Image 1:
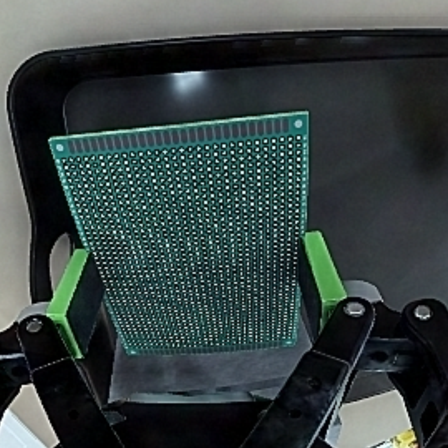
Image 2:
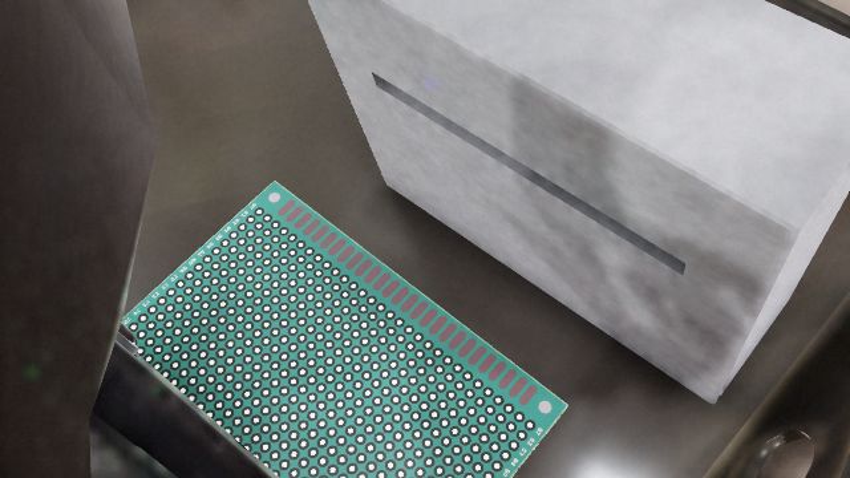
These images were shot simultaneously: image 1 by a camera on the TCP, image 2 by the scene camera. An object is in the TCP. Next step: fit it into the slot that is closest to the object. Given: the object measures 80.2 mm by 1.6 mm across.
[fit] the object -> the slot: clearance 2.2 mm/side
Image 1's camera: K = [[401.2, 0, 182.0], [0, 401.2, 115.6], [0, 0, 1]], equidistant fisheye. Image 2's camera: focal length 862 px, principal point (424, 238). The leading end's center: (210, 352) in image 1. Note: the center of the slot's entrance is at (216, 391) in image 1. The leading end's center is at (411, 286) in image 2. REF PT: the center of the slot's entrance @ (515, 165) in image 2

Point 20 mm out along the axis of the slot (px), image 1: (213, 370)
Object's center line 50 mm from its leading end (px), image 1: (199, 286)
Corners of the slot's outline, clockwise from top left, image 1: (137, 394), (293, 374), (295, 382), (137, 402)
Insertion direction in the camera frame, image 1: [0.13, 0.95, 0.27]
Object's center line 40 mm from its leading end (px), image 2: (274, 429)
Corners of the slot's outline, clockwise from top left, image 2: (371, 71), (686, 263), (683, 275), (376, 86)
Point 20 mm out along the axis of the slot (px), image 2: (458, 233)
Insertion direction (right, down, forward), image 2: [0.63, -0.74, 0.24]
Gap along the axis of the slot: 35.3 mm
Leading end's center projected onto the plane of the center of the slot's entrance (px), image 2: (514, 164)
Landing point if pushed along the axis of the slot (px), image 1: (216, 392)
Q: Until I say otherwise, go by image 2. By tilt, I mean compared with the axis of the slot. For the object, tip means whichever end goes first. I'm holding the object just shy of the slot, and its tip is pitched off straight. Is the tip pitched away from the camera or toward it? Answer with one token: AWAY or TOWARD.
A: AWAY
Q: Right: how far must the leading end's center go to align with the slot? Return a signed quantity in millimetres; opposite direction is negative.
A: 0.3
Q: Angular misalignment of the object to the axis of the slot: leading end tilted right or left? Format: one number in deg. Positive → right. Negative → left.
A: 2.8
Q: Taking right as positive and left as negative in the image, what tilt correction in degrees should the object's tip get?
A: -2.8°
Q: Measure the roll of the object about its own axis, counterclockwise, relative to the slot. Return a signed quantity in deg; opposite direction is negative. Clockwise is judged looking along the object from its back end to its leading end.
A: -5.0
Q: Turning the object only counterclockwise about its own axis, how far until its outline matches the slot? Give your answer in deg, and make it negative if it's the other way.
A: 5.0
